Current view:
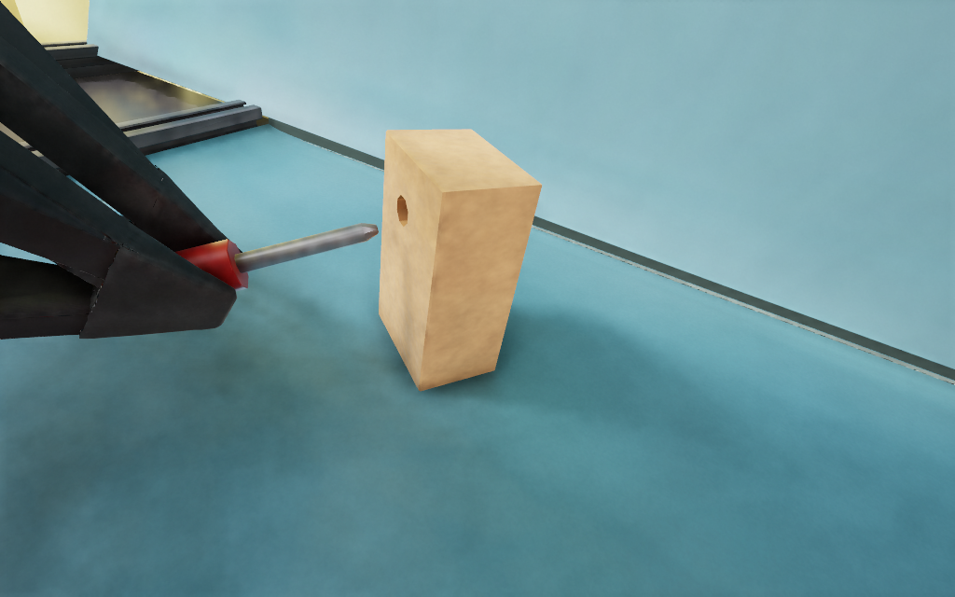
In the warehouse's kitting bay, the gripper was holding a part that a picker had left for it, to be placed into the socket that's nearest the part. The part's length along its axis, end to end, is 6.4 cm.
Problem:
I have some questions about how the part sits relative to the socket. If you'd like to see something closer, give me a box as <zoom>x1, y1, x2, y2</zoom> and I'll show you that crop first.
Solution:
<zoom>220, 90, 410, 280</zoom>
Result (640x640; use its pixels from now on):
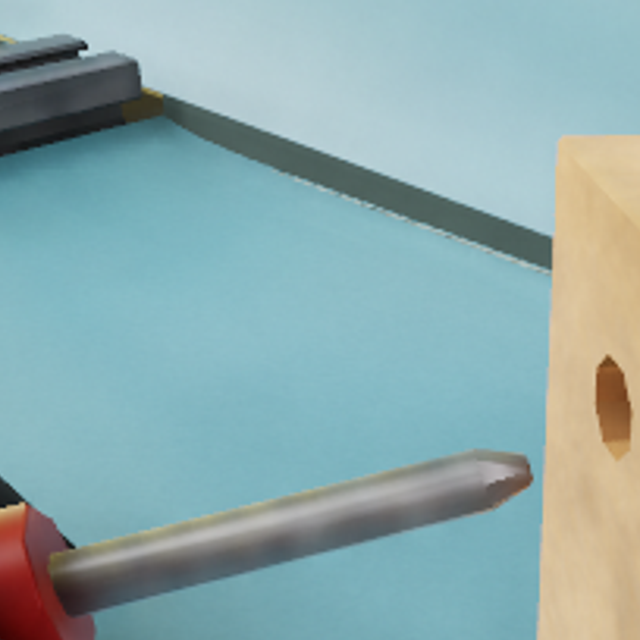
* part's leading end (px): [530, 468]
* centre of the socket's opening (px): [612, 408]
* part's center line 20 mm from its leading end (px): [290, 529]
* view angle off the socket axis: 70 degrees
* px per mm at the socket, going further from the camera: 4.0
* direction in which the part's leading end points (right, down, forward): [0.94, -0.28, 0.18]
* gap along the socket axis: 7 mm
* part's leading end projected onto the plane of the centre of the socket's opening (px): [610, 459]
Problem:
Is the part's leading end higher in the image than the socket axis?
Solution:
no
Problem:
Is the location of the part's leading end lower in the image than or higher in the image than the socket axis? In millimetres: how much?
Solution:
4 mm lower
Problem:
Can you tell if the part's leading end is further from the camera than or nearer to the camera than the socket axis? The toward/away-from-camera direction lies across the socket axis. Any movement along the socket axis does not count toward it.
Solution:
further
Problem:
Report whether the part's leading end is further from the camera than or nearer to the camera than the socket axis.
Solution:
further
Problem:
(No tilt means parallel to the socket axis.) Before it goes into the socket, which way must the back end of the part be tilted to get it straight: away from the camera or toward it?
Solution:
The back end must be tilted 15° toward the camera.
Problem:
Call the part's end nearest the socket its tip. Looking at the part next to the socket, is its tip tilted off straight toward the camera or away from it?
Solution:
Its tip is tilted off toward the camera.
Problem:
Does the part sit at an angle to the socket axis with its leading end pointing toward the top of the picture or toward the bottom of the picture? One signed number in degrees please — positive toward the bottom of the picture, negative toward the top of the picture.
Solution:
-8
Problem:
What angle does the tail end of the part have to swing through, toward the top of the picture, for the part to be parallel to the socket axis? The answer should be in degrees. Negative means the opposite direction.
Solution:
8
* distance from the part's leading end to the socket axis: 5 mm
